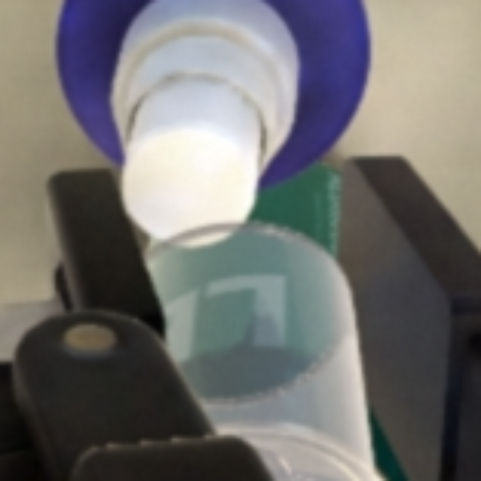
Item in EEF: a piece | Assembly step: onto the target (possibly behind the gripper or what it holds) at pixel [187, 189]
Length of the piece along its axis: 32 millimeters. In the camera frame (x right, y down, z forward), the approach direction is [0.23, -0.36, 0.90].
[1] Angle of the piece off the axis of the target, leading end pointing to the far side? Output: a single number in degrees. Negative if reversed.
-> -12

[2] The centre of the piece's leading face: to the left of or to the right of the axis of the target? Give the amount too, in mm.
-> 6.4 mm right

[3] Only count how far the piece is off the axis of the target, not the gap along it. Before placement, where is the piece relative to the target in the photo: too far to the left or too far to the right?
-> It's too far to the right.

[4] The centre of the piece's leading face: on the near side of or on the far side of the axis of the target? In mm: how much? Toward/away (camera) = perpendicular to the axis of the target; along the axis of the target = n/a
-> 6.0 mm to the near side

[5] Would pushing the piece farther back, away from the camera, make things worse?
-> No

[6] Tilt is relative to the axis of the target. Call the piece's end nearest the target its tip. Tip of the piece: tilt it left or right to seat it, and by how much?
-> Right by 12°

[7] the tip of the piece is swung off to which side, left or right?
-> left

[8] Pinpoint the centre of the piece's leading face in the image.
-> (227, 315)

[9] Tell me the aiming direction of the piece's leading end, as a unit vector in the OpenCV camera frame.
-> [0.02, -0.56, 0.83]

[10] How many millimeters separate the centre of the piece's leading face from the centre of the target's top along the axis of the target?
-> 43.0 mm

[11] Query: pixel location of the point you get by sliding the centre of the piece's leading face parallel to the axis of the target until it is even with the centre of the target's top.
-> (242, 154)

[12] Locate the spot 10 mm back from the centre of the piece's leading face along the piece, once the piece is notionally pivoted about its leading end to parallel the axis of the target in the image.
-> (222, 364)

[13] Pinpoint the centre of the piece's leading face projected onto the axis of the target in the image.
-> (160, 354)

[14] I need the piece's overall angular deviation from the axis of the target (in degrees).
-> 17
